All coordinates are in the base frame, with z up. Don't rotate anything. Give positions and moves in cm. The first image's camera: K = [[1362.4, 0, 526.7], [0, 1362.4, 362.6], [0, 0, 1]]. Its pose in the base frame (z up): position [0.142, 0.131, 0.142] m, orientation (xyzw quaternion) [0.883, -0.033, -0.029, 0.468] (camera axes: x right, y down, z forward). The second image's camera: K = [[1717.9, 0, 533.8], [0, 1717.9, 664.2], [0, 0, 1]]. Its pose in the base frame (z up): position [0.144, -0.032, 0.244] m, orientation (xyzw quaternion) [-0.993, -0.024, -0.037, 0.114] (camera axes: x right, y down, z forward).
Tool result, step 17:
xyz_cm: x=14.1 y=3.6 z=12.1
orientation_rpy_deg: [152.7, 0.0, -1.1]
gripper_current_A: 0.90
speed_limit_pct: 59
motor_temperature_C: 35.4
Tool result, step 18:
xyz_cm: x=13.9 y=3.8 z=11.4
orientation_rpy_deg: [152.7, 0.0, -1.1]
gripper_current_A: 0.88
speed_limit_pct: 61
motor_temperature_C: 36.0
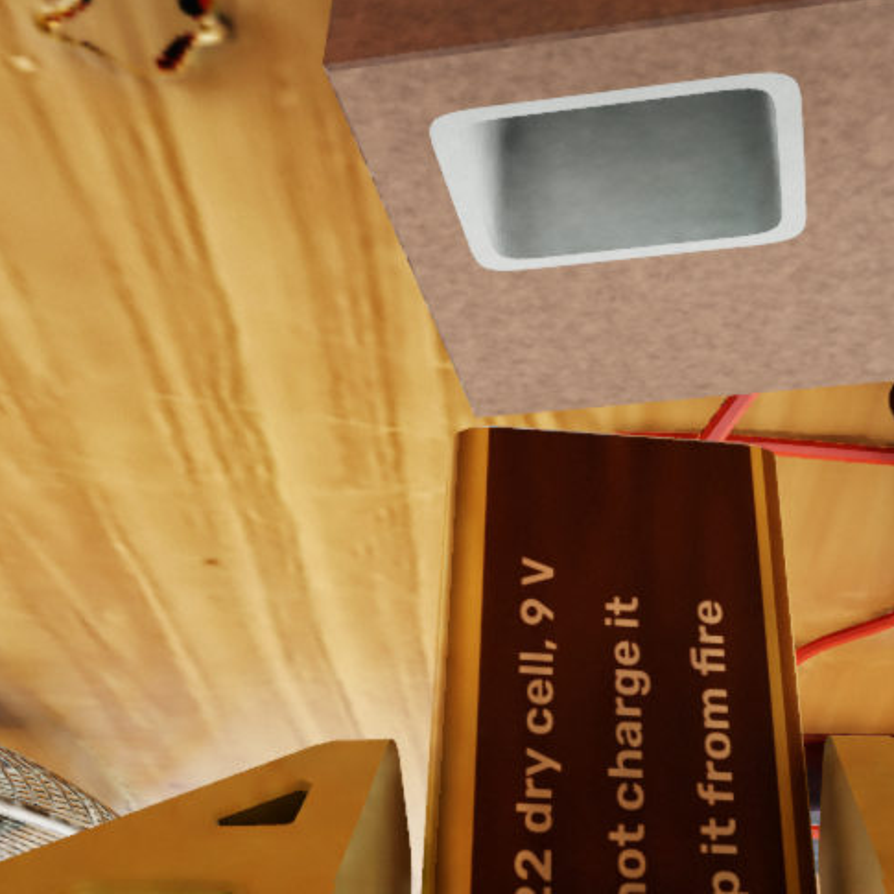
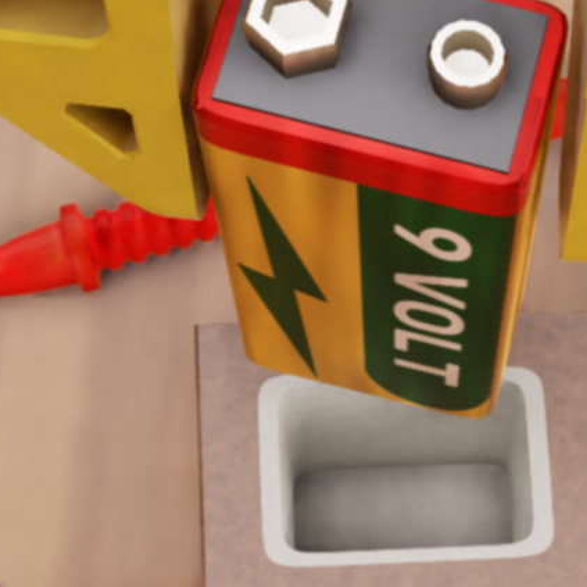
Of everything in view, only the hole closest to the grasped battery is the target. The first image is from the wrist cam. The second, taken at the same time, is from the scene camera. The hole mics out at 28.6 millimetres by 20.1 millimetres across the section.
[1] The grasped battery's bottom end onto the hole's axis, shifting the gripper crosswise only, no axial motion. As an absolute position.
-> x=14.1 y=3.5 z=11.4
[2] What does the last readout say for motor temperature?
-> 36.0 C
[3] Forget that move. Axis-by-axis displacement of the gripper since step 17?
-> x=-0.2 y=0.2 z=-0.7
